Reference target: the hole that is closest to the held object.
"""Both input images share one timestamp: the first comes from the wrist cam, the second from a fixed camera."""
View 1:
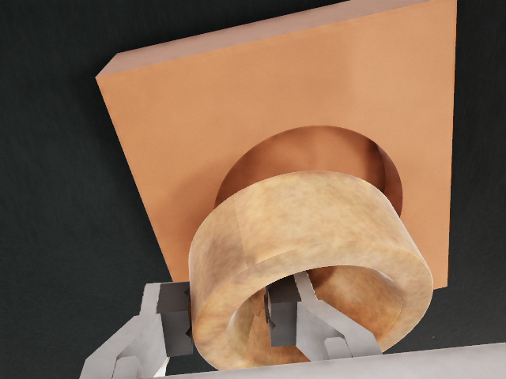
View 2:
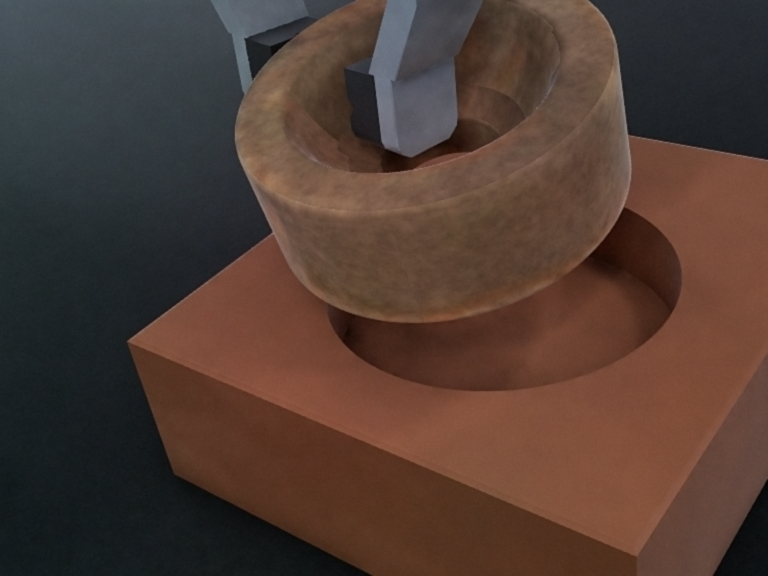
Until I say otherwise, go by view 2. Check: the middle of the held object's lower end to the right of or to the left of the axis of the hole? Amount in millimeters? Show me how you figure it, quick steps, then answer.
Leading end at (450, 192), hole at (499, 275)
Gap along the axis ≈ 19.3 mm
Pushed straight in, it lands at (459, 265)
Its miss has a component of 38.7 px left
Scale that way ≈ 4.41 px/mm
Offset = 38.7 / 4.41 = 8.8 mm
Final answer: 8.8 mm left
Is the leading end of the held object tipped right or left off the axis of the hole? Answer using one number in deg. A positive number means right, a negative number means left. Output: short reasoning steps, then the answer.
Leading end at (450, 192)
30 mm back along its center line: (418, 81)
If it were straight, that would be at (435, 64)
The difference has a component of 18.3 px left
At about 4.97 px/mm, that's 18.3 / 4.97 = 3.7 mm
Its rear end leans asin(3.7 / 30) = 7° that way, so its leading end points right
Final answer: 7
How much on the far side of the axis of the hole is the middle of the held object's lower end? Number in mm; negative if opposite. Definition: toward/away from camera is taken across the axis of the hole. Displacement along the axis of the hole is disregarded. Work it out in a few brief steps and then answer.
View 2: leading end at (450, 192), hole at (499, 275)
View 1: leading end at (293, 250), hole at (309, 216)
Let g be the gap along the axis, d the offset away from view 2's camera, and s the offset to the right in view 2
s ≈ -8.8 mm
In view 2 it looks 19.1 mm out along the axis: 0.83 g + 0.56 d + 0.01 s = 19.1
In view 1 it looks 9.5 mm out along the axis: 0.57 g - 0.75 d - 0.33 s = 9.5
Solving: g = 19.2 mm, d = 5.8 mm
Final answer: 5.8
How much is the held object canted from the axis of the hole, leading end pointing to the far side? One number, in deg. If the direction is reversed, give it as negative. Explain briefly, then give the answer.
If it were straight, the held object would be seen about 60° from end-on
It's seen about 50° from end-on
Its rear end leans 60 - 50 = 10° to the near side, so its leading end points to the far side
Final answer: 10
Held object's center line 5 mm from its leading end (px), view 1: (296, 261)
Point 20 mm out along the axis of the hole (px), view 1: (321, 244)
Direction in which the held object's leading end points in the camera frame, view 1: [-0.16, -0.65, 0.75]
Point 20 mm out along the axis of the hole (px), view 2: (492, 198)
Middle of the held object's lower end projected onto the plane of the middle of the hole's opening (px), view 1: (284, 223)
